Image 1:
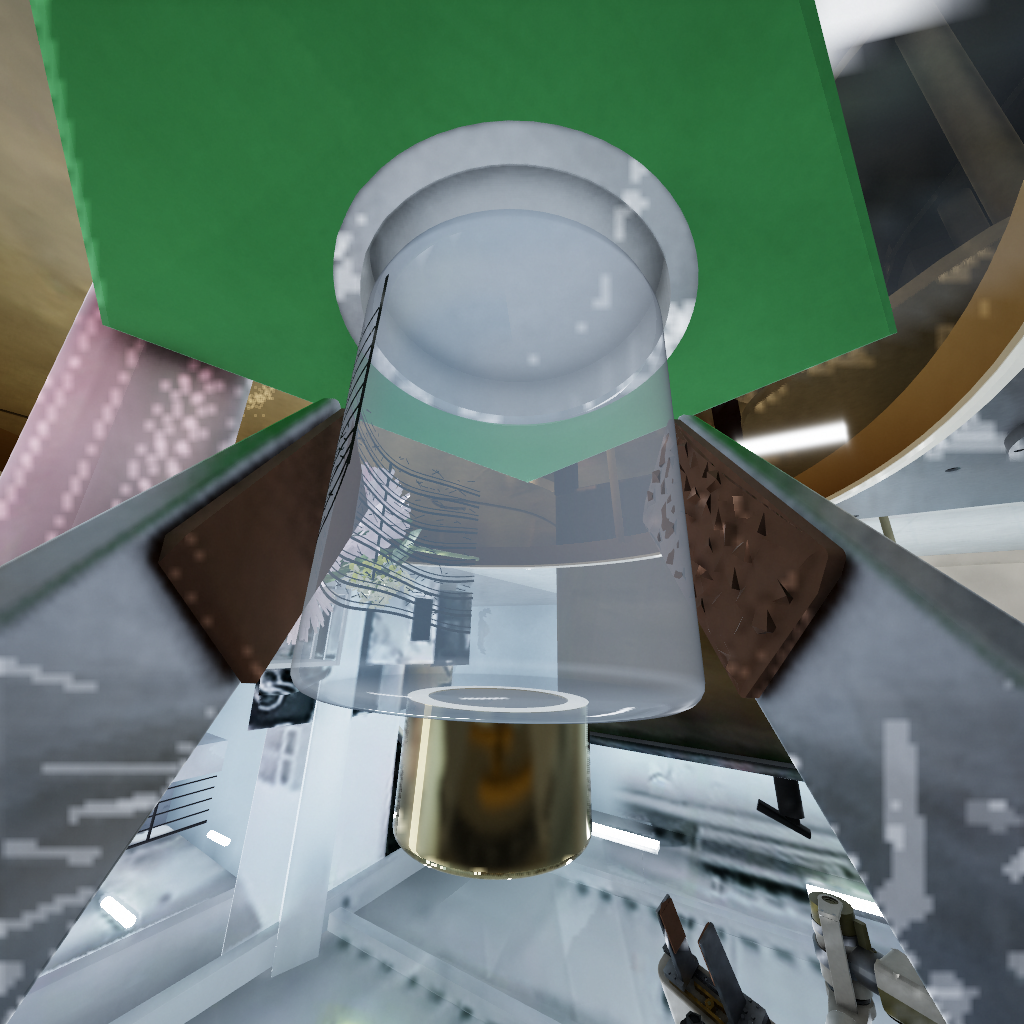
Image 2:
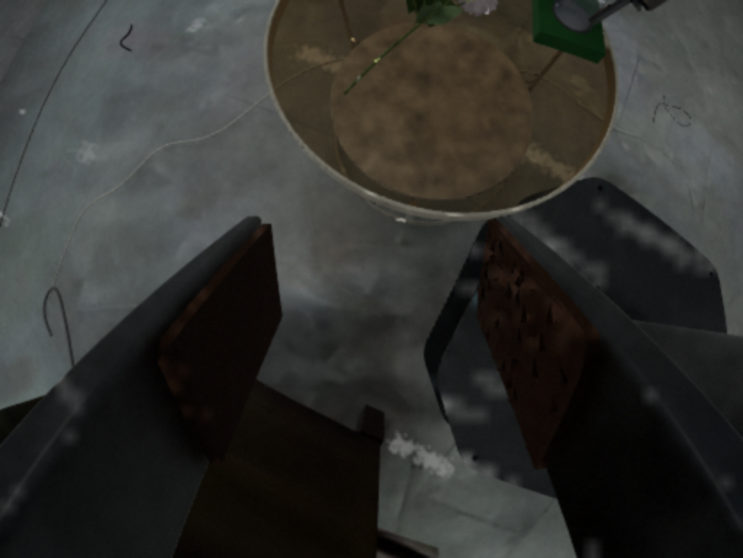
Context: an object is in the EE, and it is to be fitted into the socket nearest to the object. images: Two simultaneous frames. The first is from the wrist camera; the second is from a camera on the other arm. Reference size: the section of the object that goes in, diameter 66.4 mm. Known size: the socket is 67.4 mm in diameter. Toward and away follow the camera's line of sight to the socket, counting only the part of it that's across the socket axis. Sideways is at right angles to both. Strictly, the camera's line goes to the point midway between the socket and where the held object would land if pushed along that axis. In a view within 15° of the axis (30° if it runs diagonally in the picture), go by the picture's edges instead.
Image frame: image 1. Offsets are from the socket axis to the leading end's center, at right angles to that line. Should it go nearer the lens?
Yes
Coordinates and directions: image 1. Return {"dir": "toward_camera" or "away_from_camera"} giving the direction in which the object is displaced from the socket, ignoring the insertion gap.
{"dir": "away_from_camera"}
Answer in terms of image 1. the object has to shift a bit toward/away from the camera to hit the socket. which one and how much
toward, 3.8 mm
